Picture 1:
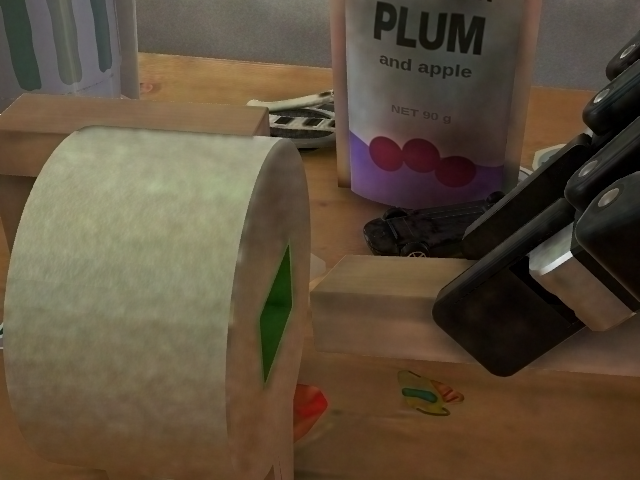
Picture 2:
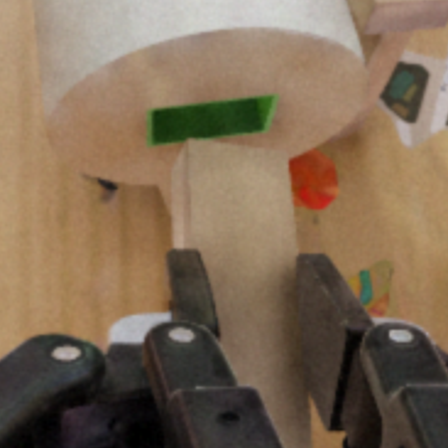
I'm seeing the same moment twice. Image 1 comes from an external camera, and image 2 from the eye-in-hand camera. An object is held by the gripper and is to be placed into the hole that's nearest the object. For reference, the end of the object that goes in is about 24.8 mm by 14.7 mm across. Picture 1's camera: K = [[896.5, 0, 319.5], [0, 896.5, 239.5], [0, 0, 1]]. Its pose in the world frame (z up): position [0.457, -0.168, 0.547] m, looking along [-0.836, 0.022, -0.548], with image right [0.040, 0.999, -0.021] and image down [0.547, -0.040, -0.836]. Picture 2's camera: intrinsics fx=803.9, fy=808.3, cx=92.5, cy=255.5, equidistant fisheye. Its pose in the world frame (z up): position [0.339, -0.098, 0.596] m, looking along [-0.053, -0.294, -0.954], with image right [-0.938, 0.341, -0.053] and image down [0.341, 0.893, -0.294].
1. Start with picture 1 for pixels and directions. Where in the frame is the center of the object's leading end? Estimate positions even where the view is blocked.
(330, 301)
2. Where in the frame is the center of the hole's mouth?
(277, 311)
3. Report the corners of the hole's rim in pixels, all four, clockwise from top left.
(288, 243), (292, 305), (264, 384), (259, 318)
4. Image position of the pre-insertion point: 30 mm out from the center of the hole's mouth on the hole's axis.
(404, 324)
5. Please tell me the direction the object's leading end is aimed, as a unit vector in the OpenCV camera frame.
[-0.93, -0.03, 0.36]
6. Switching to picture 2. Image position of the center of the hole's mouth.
(211, 121)
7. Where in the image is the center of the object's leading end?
(228, 160)
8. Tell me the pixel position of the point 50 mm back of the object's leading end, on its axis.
(240, 363)
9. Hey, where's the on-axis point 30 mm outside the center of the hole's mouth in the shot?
(232, 235)
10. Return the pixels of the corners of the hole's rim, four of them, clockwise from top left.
(152, 110), (273, 95), (263, 131), (152, 145)
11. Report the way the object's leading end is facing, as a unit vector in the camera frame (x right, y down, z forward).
[0.02, -0.90, 0.43]
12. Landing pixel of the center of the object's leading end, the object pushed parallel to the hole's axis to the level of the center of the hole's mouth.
(219, 114)
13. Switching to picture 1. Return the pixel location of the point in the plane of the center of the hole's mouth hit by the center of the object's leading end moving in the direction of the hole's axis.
(278, 296)
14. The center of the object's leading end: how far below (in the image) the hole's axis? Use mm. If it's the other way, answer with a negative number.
-3.7
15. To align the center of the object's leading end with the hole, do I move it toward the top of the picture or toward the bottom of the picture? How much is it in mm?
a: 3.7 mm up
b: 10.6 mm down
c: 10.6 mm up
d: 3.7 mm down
d
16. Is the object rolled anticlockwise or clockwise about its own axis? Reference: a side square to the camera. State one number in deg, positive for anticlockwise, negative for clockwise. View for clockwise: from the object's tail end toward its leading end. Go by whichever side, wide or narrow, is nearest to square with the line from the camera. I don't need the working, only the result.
24
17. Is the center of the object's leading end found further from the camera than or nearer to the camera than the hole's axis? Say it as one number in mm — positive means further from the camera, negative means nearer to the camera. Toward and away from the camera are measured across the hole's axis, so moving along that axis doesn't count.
-0.7
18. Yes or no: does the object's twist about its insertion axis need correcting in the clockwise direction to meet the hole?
No
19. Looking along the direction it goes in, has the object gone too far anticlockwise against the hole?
No
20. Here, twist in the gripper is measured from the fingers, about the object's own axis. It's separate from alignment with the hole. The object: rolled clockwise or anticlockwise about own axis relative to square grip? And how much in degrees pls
Clockwise, 10°
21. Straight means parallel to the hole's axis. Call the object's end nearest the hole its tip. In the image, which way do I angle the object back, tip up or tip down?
Tip up
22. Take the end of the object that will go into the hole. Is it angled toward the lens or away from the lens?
Away from the lens
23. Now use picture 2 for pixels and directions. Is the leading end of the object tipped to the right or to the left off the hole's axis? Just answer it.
Right
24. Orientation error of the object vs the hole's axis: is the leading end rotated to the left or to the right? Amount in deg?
Right, 6°
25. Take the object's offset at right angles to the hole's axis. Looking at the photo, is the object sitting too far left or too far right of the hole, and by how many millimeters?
Too far right, 2.3 mm
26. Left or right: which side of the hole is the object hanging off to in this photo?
right
